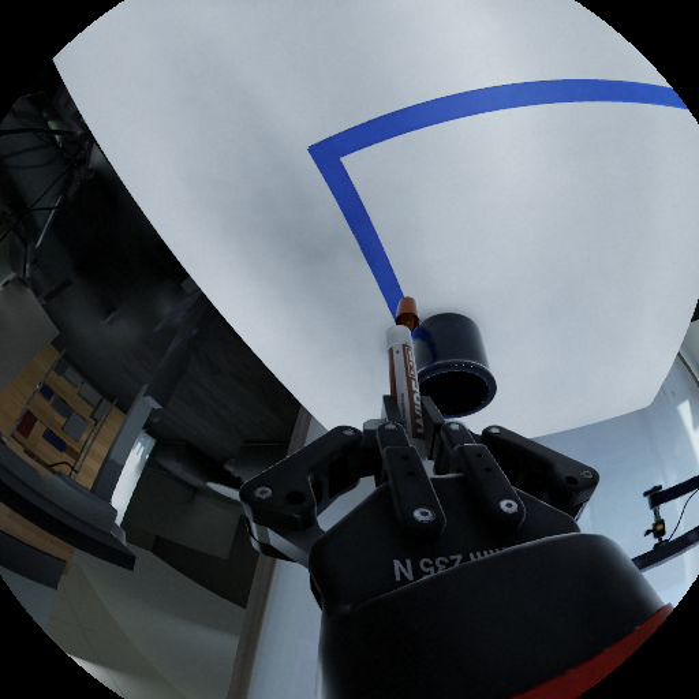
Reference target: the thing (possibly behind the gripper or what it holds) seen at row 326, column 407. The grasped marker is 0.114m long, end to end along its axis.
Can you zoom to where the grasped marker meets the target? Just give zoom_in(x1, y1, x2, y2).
zoom_in(330, 260, 470, 400)
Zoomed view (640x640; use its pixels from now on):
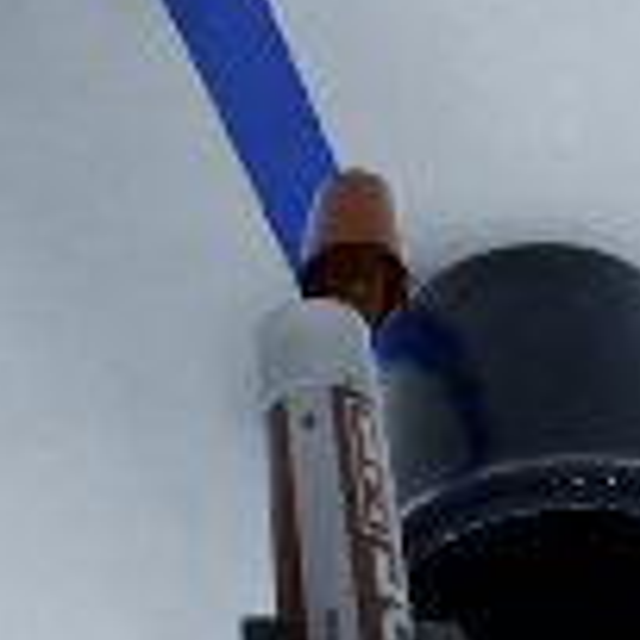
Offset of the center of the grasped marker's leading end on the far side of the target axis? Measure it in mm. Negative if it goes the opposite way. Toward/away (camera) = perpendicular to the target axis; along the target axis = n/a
-4.7
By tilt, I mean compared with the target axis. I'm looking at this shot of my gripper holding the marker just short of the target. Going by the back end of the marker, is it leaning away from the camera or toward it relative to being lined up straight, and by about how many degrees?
Away from the camera, 5°
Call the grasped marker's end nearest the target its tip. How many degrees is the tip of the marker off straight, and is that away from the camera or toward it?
5°, toward the camera
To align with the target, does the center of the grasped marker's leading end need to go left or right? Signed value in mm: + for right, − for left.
6.7
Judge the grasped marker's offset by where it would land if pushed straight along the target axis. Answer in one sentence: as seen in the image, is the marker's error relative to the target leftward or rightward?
Its error is leftward.
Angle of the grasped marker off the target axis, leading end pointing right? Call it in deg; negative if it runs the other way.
-8
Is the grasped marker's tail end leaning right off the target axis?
Yes
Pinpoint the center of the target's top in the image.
(354, 306)
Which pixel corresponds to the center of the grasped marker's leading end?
(310, 338)
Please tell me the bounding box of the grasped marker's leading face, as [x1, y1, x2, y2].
[252, 297, 368, 376]
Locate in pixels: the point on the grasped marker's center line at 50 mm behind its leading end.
(343, 619)
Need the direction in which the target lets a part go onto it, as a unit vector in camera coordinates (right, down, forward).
[0.16, -0.71, 0.68]
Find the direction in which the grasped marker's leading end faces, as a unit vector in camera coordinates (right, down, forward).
[0.02, -0.77, 0.64]
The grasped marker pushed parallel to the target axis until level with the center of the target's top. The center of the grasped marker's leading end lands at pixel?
(313, 283)
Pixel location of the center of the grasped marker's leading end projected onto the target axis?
(353, 362)
